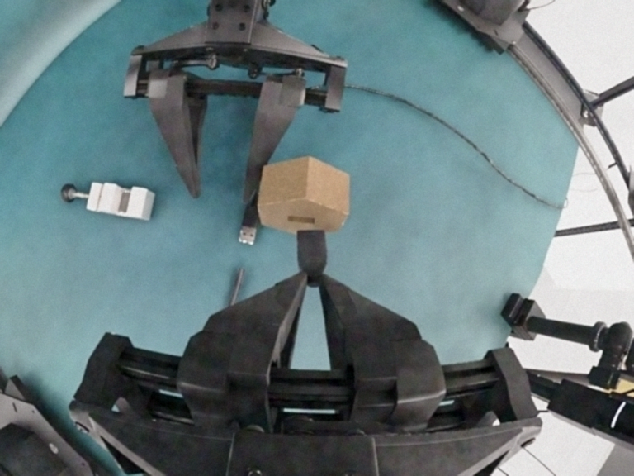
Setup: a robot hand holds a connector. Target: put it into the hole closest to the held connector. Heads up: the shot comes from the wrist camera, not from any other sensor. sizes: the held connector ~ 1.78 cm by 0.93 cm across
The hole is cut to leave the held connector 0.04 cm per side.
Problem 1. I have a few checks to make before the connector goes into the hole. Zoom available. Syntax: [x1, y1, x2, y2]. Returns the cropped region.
[260, 190, 380, 310]
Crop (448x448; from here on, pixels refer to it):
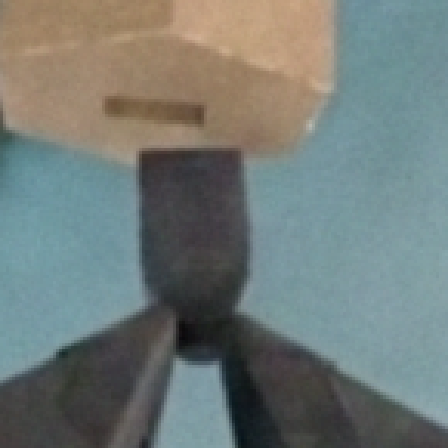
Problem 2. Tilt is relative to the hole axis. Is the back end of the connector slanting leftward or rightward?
It slants rightward.
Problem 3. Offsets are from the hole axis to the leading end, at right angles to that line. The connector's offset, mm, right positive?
6.3 mm
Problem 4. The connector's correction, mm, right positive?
-6.3 mm
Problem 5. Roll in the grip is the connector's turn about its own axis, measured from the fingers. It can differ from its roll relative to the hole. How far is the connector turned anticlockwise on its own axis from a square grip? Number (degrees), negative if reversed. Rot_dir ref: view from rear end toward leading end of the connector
-2.5
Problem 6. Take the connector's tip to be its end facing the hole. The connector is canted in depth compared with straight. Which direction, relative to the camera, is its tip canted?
Away from the camera
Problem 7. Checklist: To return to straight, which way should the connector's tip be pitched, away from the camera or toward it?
The tip should be pitched 14.0° toward the camera.
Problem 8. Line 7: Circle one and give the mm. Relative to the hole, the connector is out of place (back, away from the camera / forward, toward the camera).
Forward, toward the camera, 5.6 mm
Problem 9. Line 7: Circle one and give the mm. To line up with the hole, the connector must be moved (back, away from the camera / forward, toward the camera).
Back, away from the camera, 5.6 mm
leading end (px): (189, 161)
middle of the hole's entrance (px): (155, 111)
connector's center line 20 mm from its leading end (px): (195, 269)
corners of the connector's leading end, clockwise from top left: (136, 146), (244, 145), (238, 175), (135, 177)
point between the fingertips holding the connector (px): (199, 331)
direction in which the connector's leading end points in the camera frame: [-0.06, -0.85, 0.53]
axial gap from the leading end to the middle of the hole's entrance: 10.6 mm
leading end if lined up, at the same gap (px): (150, 169)
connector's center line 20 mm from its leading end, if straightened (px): (181, 279)
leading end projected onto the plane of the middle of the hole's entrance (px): (193, 102)
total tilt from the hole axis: 15.2°
